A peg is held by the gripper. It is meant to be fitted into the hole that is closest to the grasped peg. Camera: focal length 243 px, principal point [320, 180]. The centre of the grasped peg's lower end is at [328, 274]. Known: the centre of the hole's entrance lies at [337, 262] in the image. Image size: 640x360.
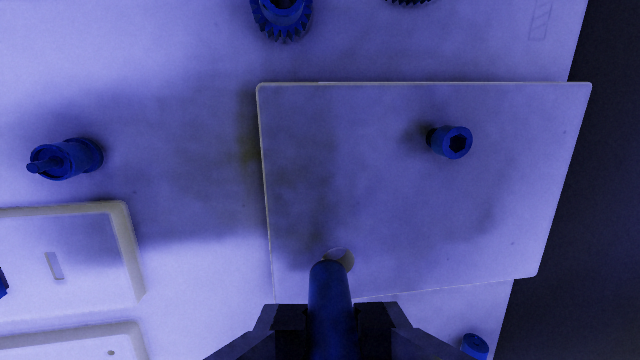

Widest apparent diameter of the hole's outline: 34 px
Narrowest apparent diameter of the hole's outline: 29 px
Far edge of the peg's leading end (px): [332, 289]
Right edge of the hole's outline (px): [354, 257]
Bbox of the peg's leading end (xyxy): [309, 258, 346, 290]
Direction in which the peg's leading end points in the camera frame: [0.00, -0.29, 0.96]
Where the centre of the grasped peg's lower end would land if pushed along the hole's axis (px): [323, 257]
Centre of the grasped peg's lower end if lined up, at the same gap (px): [343, 279]
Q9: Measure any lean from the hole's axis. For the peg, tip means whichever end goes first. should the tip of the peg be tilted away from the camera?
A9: no
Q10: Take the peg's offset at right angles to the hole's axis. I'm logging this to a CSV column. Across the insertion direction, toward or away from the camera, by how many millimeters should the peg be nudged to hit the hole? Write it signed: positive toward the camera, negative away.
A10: -5.1
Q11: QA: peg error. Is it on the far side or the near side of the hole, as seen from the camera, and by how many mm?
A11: Near side, 5.1 mm
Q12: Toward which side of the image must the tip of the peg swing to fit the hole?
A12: Left
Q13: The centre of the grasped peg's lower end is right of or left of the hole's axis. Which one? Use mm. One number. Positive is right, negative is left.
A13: -5.9
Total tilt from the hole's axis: 8°
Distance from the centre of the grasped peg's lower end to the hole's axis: 7.8 mm
